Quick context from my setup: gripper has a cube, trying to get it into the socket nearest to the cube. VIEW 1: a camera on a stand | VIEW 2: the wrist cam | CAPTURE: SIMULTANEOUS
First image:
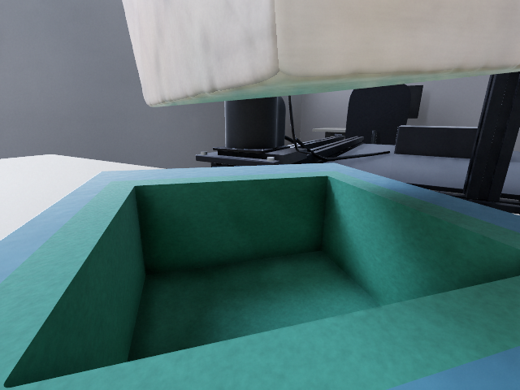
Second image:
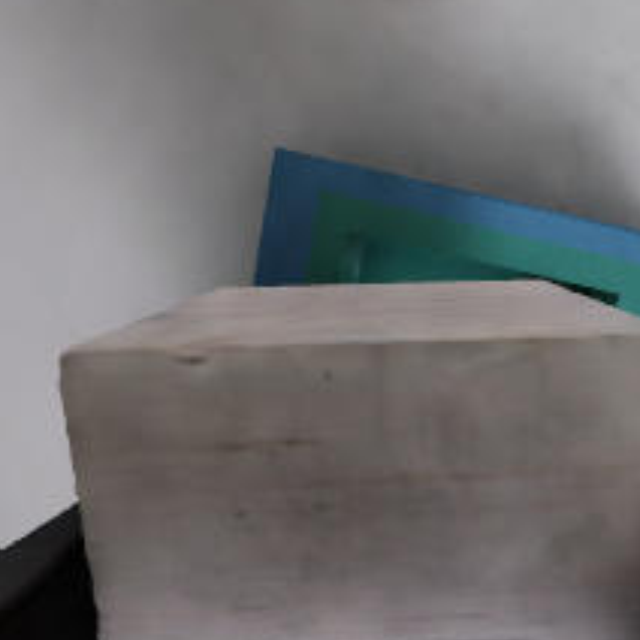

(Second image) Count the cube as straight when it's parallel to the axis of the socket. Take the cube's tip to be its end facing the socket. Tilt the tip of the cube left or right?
Right
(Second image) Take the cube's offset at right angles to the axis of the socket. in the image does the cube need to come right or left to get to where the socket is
right
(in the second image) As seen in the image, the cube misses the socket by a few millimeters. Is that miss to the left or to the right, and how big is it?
To the left, 14.2 mm
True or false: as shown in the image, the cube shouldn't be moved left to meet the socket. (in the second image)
True
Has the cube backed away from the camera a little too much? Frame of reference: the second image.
Yes
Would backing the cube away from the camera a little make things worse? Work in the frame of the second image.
Yes
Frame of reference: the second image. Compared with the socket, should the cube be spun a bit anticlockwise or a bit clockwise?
clockwise
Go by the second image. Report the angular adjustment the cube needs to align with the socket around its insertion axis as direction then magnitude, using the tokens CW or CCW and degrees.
CW 14
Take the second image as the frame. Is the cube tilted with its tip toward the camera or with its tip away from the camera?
It's tilted 2° with its tip away from the camera.
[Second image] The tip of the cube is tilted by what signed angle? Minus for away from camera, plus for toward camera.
-2°
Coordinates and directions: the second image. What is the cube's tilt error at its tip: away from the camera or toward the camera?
The tip is off by 2° away from the camera.
